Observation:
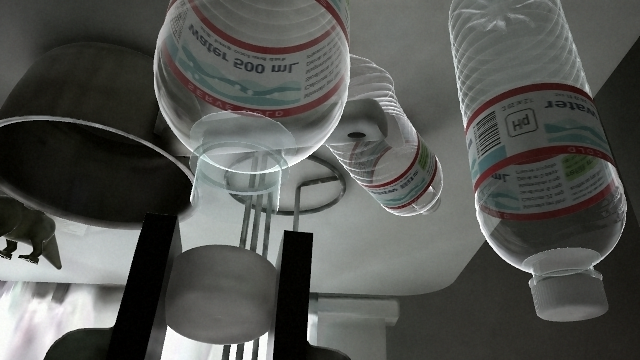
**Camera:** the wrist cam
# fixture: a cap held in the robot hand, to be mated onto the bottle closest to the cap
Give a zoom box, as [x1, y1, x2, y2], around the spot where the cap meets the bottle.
[50, 50, 360, 360]
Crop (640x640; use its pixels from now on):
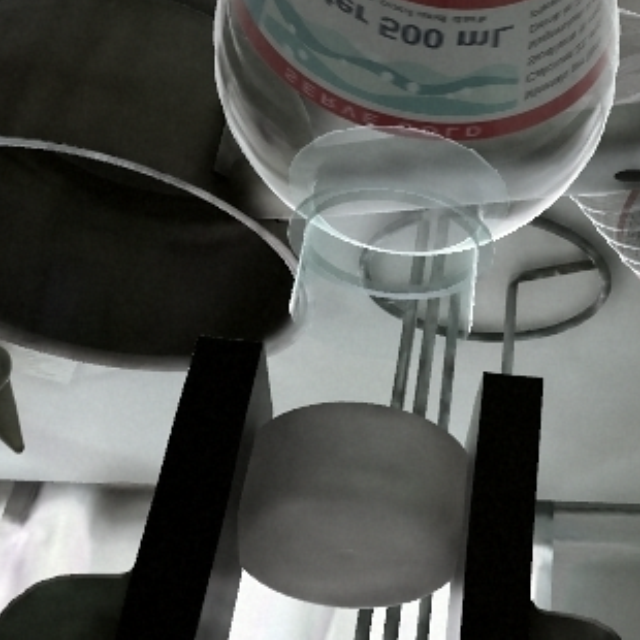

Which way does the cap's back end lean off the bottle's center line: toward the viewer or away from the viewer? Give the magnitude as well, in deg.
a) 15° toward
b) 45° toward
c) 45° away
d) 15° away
a

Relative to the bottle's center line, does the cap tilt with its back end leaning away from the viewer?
no

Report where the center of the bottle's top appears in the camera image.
(391, 250)

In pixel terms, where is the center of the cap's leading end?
(360, 472)

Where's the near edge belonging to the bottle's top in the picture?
(400, 191)

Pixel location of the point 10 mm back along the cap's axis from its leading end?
(349, 546)

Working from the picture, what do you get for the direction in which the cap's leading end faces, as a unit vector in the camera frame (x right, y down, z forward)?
[-0.01, -0.69, 0.72]

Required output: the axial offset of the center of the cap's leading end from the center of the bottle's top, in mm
32 mm

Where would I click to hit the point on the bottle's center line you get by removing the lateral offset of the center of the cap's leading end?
(359, 472)

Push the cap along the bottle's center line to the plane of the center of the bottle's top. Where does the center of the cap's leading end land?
(392, 250)
